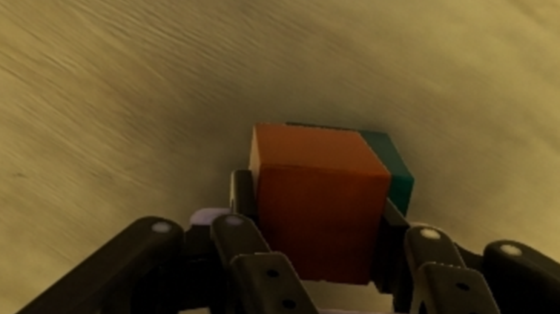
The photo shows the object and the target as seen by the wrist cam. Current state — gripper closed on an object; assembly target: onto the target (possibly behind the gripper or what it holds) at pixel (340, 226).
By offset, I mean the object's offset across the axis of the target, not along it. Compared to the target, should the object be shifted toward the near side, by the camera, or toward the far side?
Toward the far side, 28.3 mm.
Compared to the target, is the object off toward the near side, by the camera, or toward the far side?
Toward the near side, 28.3 mm.
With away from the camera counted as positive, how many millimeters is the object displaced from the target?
-28.3 mm
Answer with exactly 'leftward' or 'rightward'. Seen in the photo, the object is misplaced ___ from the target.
leftward
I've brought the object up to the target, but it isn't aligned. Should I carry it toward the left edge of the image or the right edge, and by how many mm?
The right edge, 12.3 mm
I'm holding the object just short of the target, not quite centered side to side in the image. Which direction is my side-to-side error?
Leftward.
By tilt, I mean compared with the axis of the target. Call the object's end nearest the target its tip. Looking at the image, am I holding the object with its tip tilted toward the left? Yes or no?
Yes
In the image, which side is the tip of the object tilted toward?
Left
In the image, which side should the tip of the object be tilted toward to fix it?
Right
